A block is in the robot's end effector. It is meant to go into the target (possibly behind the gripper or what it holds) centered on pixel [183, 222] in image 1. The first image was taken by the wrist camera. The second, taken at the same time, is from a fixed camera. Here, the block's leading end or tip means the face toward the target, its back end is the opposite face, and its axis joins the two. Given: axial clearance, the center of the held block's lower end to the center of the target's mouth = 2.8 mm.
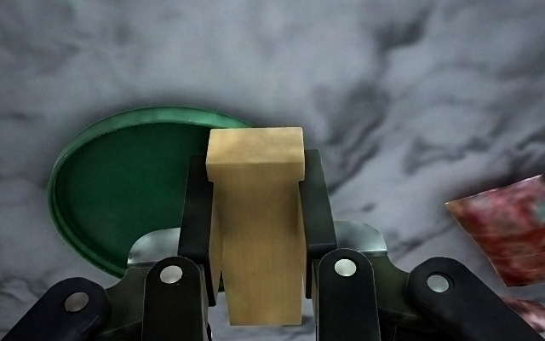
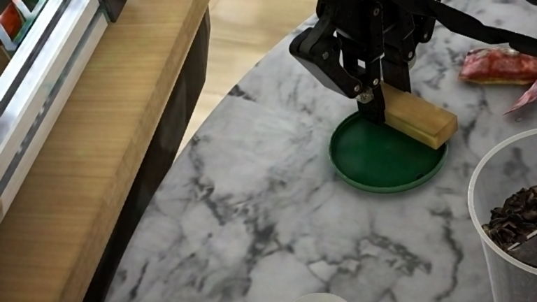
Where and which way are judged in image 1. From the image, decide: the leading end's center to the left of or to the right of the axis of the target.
Right
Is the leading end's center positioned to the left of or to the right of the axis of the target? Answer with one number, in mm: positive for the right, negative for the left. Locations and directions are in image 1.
+25.3
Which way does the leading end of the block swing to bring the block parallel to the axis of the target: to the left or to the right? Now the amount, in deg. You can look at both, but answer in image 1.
0.8 degrees left
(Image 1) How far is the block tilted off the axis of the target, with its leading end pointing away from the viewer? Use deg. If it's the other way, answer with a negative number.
+2.4
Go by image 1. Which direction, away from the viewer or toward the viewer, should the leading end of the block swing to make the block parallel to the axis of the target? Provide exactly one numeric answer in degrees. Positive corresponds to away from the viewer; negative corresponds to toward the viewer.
-2.4
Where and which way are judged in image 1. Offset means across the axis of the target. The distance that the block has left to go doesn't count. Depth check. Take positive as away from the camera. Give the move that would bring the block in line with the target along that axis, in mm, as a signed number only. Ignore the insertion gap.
+6.4
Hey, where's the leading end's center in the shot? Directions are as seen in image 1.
(261, 221)
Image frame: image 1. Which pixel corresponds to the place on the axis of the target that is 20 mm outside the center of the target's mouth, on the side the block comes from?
(175, 273)
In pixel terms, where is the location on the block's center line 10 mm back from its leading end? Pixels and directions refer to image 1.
(261, 245)
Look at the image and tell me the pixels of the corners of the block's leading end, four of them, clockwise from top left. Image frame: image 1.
(210, 127), (302, 125), (299, 290), (232, 291)
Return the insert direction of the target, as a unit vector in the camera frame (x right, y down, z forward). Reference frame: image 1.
[-0.01, -0.70, 0.71]
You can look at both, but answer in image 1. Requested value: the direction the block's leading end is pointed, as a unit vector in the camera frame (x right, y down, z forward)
[0.00, -0.67, 0.74]
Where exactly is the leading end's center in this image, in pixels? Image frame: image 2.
(407, 119)
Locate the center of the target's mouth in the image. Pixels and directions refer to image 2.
(386, 144)
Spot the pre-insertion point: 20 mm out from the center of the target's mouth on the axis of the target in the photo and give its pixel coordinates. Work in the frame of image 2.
(384, 124)
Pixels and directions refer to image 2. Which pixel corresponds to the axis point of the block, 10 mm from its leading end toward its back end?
(405, 109)
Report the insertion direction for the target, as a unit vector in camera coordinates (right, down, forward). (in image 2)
[0.19, 0.68, 0.71]
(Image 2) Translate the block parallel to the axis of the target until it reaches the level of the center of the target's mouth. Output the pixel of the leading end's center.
(407, 122)
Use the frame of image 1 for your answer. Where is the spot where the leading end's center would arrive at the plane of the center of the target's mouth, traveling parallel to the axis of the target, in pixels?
(261, 214)
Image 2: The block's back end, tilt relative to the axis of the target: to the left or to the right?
Left
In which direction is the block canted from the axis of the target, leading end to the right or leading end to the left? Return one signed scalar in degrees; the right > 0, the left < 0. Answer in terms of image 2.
+2.1
